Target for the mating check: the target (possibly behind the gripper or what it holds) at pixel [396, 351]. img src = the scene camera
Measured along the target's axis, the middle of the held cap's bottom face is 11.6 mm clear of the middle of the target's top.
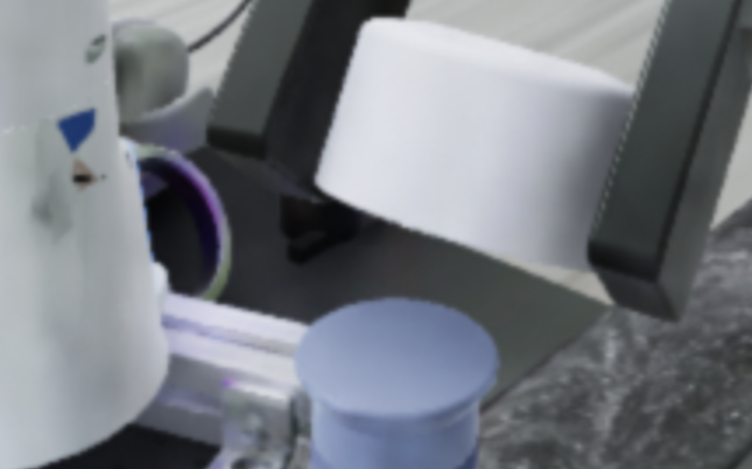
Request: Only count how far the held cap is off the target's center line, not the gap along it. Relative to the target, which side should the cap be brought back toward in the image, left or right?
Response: Left
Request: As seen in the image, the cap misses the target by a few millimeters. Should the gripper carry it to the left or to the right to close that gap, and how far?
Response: To the left, 6.8 mm
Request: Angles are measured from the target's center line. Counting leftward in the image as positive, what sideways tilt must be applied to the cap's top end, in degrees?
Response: 15°
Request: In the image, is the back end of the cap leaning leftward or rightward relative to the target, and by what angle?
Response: Rightward, 15°
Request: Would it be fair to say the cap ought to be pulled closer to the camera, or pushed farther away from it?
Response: pulled
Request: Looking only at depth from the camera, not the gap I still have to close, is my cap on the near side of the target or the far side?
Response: It's on the far side.
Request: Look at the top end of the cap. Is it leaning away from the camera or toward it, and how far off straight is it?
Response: Away from the camera, 23 degrees
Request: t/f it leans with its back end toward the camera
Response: false
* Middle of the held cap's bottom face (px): (465, 225)
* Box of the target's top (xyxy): [294, 296, 498, 412]
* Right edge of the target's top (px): (500, 353)
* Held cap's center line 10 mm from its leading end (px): (492, 129)
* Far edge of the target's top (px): (399, 295)
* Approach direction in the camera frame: [-0.02, 0.94, 0.33]
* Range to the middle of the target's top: 17.8 cm
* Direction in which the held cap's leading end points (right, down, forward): [-0.27, 0.96, -0.06]
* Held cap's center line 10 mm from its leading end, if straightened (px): (468, 136)
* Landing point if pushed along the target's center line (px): (463, 323)
